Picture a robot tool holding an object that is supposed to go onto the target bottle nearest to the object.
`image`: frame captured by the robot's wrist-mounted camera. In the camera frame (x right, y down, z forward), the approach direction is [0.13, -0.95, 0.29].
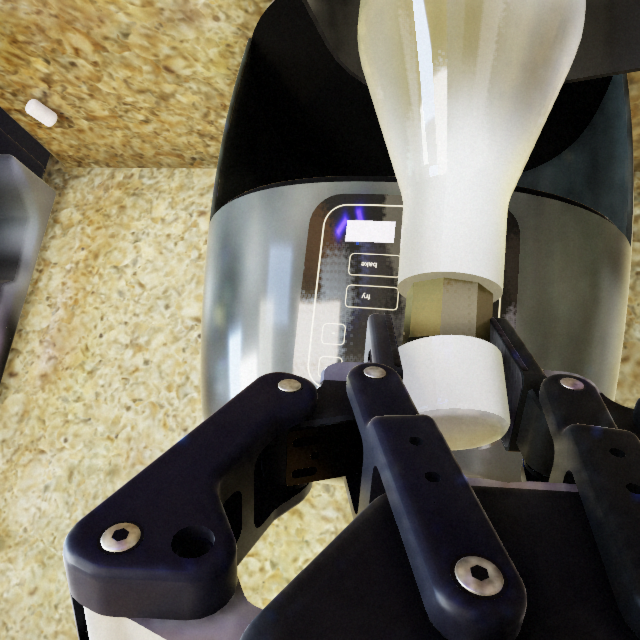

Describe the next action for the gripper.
Swing the object's rear end 7.7° left and 13.4° away from the camera, pivoting on its leading end. Shift the object 9.4 mm away from the camera. Then push it straight on.
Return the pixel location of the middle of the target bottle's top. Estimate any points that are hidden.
[445, 347]
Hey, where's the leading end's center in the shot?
[443, 363]
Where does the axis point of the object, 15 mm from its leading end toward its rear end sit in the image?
[447, 415]
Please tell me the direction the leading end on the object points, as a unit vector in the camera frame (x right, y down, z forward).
[0.04, -0.85, 0.52]
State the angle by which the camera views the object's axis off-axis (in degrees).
63.3°
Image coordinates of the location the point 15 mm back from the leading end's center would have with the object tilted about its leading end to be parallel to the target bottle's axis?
[439, 418]
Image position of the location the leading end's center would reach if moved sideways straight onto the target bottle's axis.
[444, 370]
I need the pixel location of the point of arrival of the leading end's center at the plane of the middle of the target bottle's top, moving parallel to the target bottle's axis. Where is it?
[444, 338]
